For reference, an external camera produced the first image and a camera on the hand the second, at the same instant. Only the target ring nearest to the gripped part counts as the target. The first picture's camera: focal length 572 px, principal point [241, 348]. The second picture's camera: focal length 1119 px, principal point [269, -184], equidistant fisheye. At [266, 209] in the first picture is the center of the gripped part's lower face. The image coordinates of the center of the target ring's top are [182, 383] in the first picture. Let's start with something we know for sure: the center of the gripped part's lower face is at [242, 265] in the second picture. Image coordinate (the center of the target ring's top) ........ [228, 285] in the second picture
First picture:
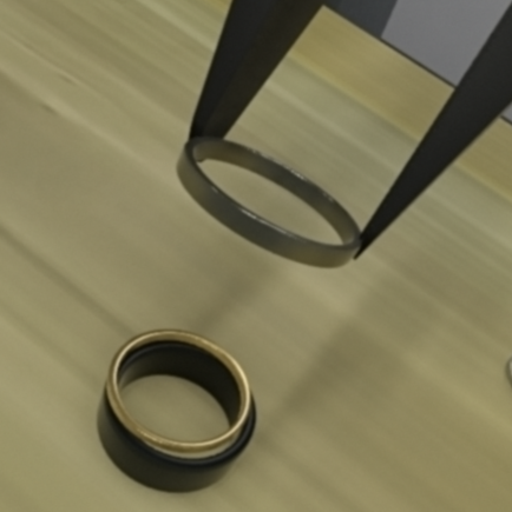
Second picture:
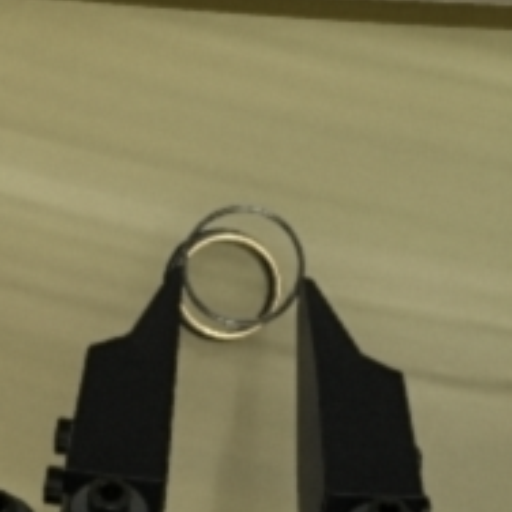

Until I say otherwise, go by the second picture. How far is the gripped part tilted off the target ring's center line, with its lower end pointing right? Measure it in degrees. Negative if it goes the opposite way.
2
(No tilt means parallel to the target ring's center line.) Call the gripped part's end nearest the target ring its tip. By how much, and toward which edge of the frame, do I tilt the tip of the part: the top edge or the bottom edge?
13° toward the bottom edge
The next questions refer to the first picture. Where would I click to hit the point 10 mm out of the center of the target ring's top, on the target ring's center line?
[202, 340]
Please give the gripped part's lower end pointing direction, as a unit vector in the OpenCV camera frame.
[-0.45, 0.72, 0.53]
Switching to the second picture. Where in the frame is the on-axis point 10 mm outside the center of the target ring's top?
[233, 279]
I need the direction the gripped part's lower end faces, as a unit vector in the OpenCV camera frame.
[-0.07, 0.30, 0.95]
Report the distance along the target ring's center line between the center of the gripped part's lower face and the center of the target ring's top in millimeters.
32 mm
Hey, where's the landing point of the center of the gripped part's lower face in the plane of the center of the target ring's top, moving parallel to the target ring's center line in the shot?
[227, 287]
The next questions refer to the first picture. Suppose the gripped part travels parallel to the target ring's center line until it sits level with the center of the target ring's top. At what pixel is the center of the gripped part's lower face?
[185, 383]
